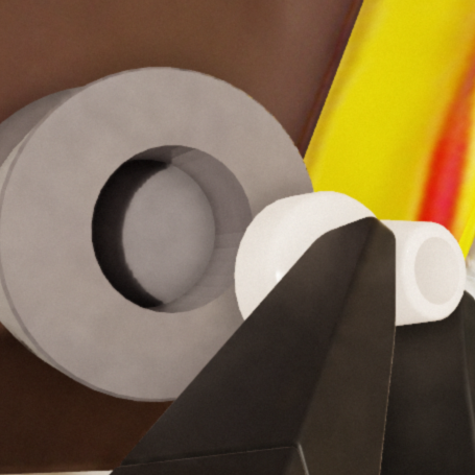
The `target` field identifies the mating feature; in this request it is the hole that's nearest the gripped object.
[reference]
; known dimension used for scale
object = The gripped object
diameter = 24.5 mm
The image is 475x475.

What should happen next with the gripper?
Swing the gripped object's back end 10° nearer to the camera, pivoting on its leading end. Shift the gripped object 8.6 mm toward the top of the picture and 16.0 mm nearer to the camera. Then push it straight in.
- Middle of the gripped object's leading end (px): (299, 276)
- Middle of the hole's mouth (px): (176, 227)
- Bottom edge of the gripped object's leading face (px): (304, 358)
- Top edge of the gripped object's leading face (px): (294, 196)
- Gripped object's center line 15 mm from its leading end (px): (365, 273)
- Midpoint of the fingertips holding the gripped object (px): (385, 258)
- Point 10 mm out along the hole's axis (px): (199, 223)
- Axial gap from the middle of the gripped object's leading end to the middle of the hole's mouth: 10.2 mm
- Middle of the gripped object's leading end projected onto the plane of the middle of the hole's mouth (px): (270, 275)
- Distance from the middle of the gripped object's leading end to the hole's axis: 18.1 mm
